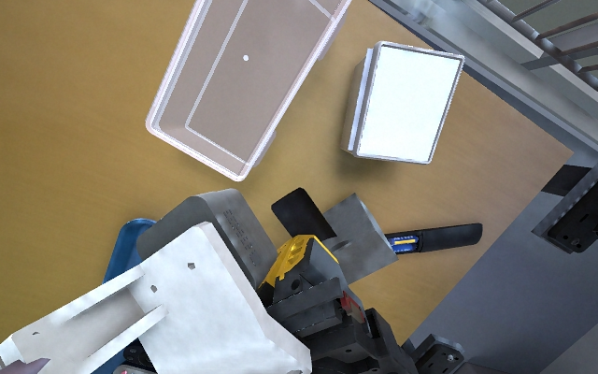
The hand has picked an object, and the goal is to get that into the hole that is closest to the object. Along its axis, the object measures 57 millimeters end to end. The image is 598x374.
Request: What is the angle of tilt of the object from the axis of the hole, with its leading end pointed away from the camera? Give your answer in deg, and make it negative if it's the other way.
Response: -5
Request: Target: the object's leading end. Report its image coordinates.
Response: [320, 243]
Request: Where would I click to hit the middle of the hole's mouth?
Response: [336, 247]
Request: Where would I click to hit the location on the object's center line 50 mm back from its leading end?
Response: [289, 201]
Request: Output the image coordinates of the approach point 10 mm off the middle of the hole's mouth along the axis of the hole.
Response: [330, 240]
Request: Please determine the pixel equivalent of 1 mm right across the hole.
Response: 1.0
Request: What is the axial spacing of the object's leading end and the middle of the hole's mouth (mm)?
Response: 15.1 mm
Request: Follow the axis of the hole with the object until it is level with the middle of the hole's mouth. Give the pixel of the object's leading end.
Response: [329, 253]
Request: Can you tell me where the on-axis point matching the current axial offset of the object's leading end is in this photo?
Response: [327, 237]
